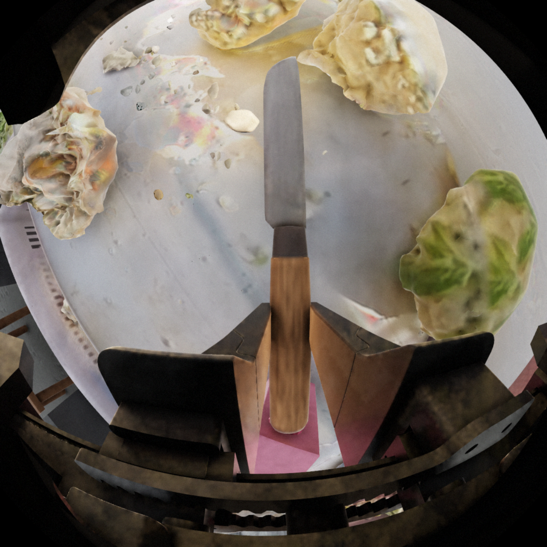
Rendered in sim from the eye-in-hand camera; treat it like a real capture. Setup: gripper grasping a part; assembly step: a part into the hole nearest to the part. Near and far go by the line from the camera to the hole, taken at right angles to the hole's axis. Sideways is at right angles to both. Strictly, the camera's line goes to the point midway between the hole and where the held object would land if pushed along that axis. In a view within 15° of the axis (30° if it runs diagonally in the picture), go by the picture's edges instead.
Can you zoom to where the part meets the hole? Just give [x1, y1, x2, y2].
[230, 300, 420, 490]
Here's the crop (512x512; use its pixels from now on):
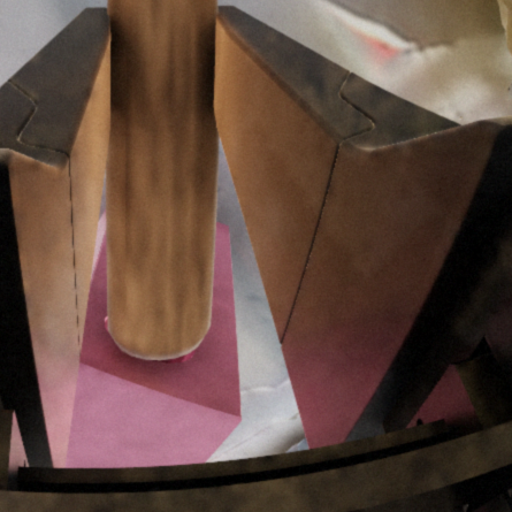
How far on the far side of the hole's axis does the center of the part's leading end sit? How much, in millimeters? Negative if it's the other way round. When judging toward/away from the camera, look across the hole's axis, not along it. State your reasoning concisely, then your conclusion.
Leading end at [158, 341], hole at [150, 336]
Gap along the axis ≈ 4.7 mm
Pushed straight in, it lands at [149, 355]
Its miss has a component of 17.4 px nearer to the camera
Scale that way ≈ 2.65 px/mm
Offset = 17.4 / 2.65 = 6.6 mm
Answer: -6.6
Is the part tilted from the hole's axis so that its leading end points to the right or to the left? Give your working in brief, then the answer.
Leading end at [158, 341]
50 mm back along its center line: [161, 144]
If it were straight, that would be at [271, 154]
The difference has a component of 98.1 px to the left
At about 5.44 px/mm, that's 98.1 / 5.44 = 18.0 mm
Its tail end leans asin(18.0 / 50) = 21° that way, so its leading end points to the right
Answer: right
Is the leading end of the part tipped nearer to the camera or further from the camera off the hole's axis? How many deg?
further, 13°
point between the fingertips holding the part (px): [149, 35]
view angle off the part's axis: 44°
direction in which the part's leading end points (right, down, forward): [0.02, 0.99, 0.15]
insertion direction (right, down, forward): [-0.40, 0.91, 0.10]
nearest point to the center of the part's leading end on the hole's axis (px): [159, 322]
